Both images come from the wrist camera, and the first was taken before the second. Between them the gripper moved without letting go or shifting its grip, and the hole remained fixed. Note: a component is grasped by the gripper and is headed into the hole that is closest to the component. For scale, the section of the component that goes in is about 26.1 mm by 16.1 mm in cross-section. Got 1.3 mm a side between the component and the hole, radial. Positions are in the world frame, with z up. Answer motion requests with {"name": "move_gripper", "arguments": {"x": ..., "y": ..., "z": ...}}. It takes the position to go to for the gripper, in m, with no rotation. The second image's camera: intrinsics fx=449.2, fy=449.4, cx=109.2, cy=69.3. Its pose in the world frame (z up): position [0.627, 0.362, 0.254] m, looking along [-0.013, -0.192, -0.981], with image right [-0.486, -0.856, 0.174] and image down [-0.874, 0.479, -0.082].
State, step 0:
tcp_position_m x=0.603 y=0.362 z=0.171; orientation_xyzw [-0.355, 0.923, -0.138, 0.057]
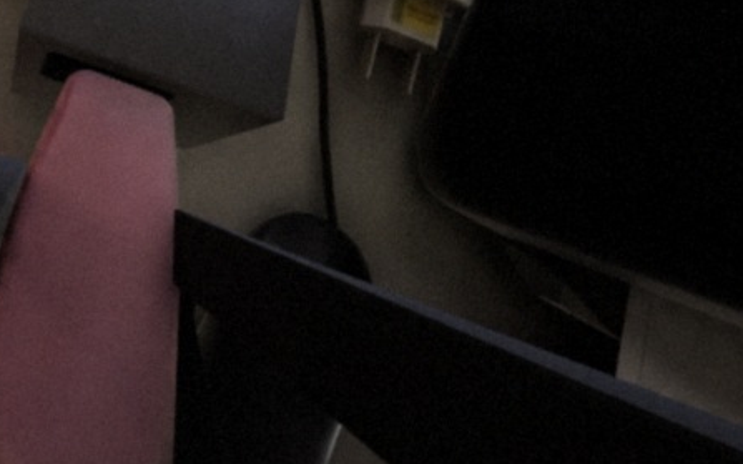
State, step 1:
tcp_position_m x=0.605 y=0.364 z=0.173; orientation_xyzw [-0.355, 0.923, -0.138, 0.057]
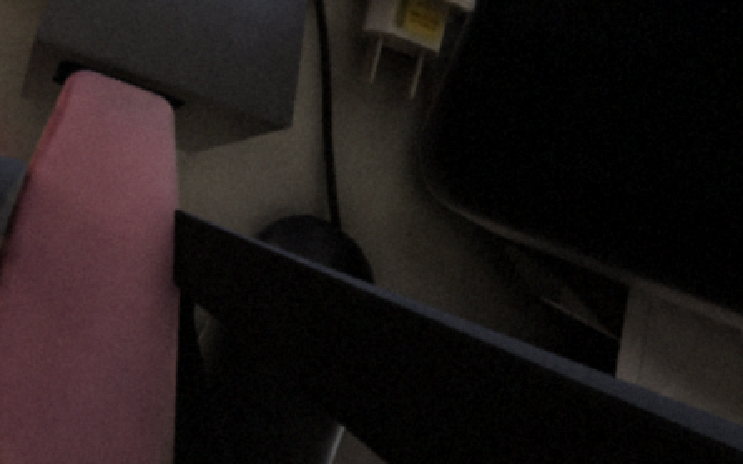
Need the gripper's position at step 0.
x=0.603 y=0.362 z=0.171
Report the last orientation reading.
[-0.355, 0.923, -0.138, 0.057]
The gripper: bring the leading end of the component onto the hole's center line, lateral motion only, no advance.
{"name": "move_gripper", "arguments": {"x": 0.603, "y": 0.364, "z": 0.166}}
